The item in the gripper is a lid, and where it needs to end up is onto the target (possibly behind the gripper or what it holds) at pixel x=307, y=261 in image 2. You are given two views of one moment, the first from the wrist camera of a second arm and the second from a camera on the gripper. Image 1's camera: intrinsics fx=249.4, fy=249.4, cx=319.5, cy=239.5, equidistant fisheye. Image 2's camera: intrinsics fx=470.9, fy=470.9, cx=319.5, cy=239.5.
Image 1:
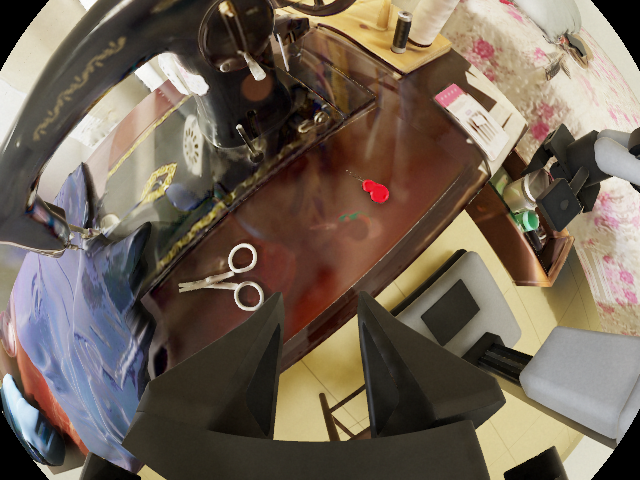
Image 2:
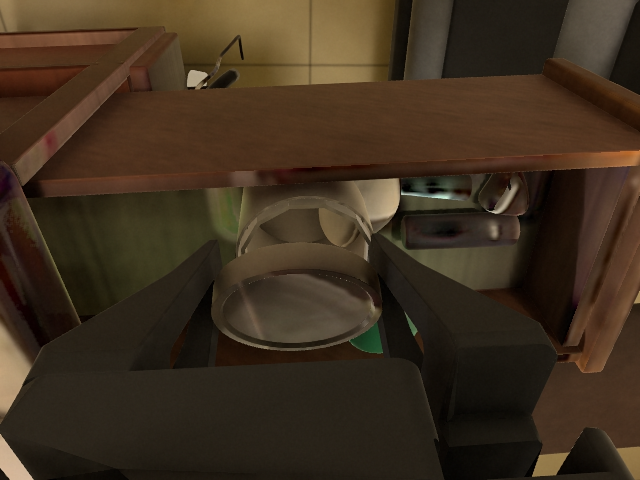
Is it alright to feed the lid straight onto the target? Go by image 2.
Not yet. Swing the lid's tail end 19 deg closer to the camera, pivoting on its leading end. Move the lid 4.1 mm right. Then push it straight on.
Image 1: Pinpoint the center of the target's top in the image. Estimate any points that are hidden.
(532, 190)
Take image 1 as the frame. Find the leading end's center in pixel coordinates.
(537, 185)
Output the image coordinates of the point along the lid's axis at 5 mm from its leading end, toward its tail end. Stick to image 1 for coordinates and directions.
(539, 185)
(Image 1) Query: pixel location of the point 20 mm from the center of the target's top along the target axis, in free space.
(541, 187)
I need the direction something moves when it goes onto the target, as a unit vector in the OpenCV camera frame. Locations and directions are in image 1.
[0.00, 0.13, 0.99]
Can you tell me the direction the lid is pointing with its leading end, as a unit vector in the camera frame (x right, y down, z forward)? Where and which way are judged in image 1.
[0.26, -0.07, 0.96]
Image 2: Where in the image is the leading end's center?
(297, 290)
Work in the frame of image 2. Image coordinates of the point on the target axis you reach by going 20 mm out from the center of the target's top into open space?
(310, 298)
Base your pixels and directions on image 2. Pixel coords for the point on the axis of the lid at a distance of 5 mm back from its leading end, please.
(297, 304)
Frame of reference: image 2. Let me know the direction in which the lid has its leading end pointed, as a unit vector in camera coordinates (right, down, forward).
[-0.06, -0.80, 0.60]
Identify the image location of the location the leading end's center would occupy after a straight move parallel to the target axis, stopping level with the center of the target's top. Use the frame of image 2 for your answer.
(295, 261)
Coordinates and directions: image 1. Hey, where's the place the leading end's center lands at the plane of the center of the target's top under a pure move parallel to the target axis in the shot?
(531, 188)
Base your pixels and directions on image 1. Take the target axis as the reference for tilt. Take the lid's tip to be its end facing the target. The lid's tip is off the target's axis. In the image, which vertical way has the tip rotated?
Up
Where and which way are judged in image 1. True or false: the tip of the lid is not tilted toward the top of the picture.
False
